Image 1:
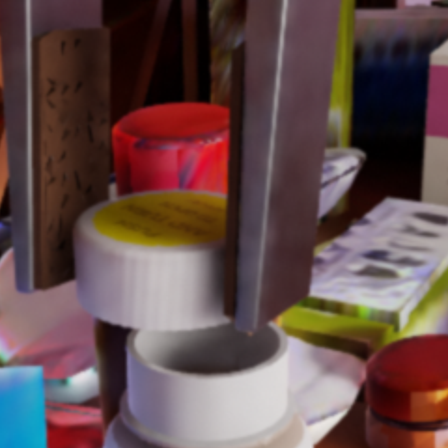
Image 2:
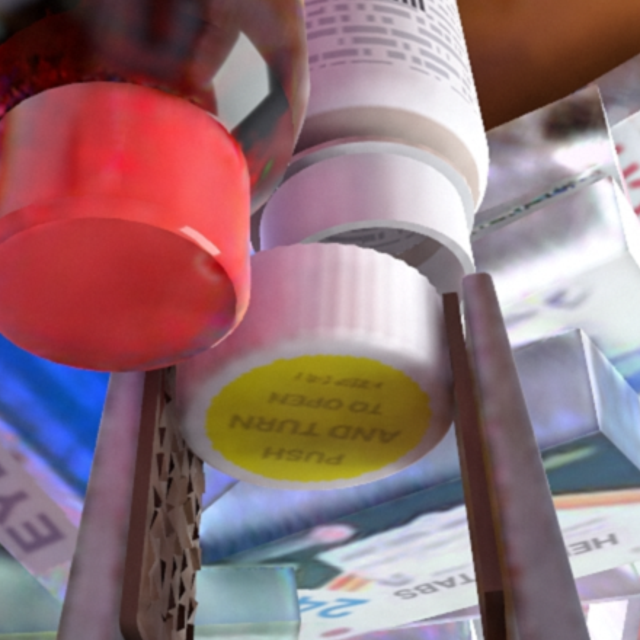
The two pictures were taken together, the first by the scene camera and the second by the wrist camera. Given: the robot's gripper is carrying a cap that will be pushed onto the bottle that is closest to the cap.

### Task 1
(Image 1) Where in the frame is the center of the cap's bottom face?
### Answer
x=172, y=290
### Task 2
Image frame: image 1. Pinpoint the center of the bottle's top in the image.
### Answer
x=207, y=340
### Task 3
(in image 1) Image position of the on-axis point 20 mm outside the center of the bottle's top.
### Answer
x=206, y=243
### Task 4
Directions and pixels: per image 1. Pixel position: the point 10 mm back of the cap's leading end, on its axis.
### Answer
x=171, y=242
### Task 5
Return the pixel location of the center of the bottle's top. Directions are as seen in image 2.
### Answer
x=370, y=293
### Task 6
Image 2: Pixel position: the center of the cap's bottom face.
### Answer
x=313, y=333
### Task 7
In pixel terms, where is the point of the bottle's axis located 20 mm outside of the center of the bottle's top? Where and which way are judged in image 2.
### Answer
x=383, y=407
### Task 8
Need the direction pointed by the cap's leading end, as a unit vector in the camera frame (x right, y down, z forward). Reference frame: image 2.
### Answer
[-0.07, -0.79, 0.62]
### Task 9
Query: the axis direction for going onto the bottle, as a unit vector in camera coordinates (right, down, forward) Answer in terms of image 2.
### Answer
[-0.08, -0.79, 0.61]
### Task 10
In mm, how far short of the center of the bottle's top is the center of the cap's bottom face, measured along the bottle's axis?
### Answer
7.9 mm
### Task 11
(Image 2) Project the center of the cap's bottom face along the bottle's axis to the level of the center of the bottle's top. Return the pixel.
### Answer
x=309, y=289
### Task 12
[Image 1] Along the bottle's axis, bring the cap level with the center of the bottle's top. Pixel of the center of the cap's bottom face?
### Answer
x=173, y=327
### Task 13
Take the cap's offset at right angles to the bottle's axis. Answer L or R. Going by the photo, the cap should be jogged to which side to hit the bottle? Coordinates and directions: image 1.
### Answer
R
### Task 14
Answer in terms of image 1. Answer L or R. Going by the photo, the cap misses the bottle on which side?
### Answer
L
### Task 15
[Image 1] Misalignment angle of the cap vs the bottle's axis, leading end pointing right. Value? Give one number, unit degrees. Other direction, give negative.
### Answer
0
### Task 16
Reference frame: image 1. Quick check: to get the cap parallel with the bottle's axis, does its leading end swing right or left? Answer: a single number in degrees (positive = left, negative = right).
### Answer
0
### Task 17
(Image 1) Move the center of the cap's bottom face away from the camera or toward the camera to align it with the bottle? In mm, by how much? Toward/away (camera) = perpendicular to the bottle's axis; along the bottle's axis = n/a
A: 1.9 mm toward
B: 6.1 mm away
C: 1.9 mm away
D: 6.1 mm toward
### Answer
D
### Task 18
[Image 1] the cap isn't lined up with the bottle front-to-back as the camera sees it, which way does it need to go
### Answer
forward, toward the camera
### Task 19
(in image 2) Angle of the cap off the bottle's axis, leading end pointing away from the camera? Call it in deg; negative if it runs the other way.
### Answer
0
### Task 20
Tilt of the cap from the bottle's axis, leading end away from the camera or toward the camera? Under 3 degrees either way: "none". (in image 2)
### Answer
none
